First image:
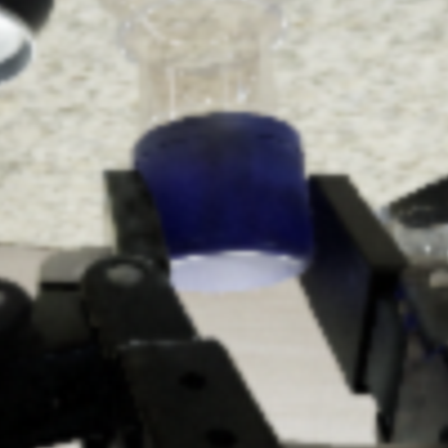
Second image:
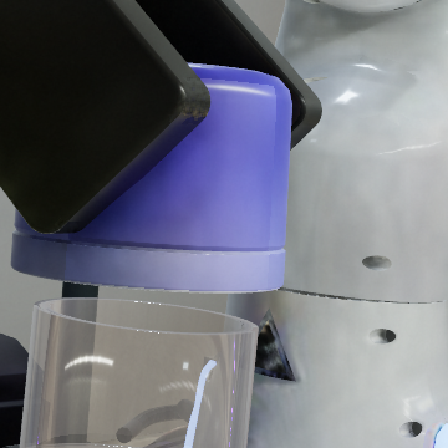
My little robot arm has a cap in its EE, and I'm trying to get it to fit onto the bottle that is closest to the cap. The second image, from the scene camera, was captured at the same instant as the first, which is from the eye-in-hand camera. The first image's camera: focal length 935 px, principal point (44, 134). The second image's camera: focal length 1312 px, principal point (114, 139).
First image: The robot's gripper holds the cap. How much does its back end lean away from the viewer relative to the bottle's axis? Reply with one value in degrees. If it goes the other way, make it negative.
-2
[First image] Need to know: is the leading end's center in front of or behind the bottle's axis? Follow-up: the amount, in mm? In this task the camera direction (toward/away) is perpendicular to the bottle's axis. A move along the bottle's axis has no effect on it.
0.5 mm in front
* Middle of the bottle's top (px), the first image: (209, 127)
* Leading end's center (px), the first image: (215, 148)
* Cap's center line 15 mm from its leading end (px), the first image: (222, 226)
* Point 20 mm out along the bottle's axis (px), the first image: (218, 232)
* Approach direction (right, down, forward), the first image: [-0.01, -0.92, 0.39]
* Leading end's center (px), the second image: (146, 276)
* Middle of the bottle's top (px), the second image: (145, 315)
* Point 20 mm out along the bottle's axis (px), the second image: (163, 137)
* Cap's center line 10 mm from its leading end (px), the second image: (152, 187)
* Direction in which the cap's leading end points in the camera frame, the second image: [-0.07, 1.00, -0.01]
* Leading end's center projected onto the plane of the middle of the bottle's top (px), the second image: (142, 313)
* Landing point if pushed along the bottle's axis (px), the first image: (213, 126)
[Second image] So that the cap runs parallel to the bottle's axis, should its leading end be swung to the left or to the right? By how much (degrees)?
2 degrees left
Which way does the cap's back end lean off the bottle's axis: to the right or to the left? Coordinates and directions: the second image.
Left
